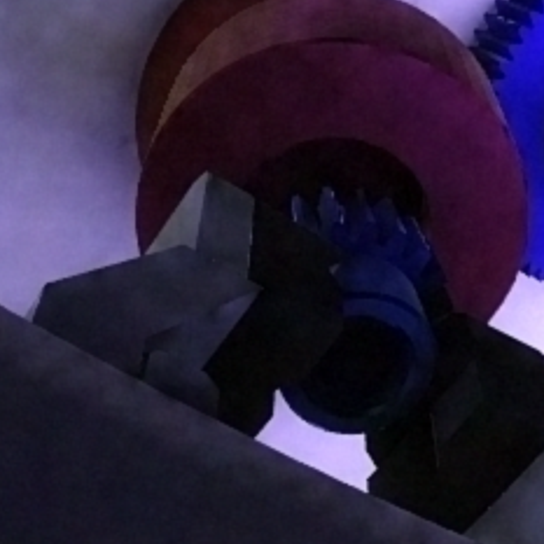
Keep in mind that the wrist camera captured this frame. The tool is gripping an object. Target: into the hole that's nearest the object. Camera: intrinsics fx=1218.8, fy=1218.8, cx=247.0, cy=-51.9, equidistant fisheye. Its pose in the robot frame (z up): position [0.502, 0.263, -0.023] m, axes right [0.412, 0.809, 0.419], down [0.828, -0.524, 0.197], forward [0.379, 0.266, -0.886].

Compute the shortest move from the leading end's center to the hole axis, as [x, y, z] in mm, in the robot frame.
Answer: [-0.2, 0.0, -0.1]
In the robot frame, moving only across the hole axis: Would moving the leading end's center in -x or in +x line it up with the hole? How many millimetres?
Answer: 0.2 mm -x
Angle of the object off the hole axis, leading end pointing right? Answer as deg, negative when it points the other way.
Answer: -5.7
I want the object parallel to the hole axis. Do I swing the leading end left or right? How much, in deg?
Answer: 5.7° right
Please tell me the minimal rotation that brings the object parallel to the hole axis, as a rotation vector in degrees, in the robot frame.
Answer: [7, 1, 2]
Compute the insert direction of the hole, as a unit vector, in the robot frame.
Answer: [0.22, 0.42, -0.88]
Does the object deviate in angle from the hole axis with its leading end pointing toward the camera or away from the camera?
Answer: Away
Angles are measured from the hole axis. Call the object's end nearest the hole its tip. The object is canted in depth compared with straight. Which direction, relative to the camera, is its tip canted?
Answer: Away from the camera
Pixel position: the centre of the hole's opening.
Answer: (333, 229)
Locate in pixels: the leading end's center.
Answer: (334, 281)
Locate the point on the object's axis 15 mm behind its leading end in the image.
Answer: (351, 341)
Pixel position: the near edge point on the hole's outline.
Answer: (331, 136)
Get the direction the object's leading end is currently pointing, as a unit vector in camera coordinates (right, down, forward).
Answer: [-0.04, -0.14, 0.99]
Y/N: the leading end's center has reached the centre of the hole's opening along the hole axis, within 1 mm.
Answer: No
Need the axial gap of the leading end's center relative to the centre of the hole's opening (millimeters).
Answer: 13.1
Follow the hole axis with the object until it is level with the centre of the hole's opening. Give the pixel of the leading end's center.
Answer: (333, 230)
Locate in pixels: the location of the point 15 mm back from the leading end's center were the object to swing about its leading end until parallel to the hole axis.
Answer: (336, 351)
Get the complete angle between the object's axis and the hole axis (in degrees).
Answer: 7.1
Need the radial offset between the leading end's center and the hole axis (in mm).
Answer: 0.2
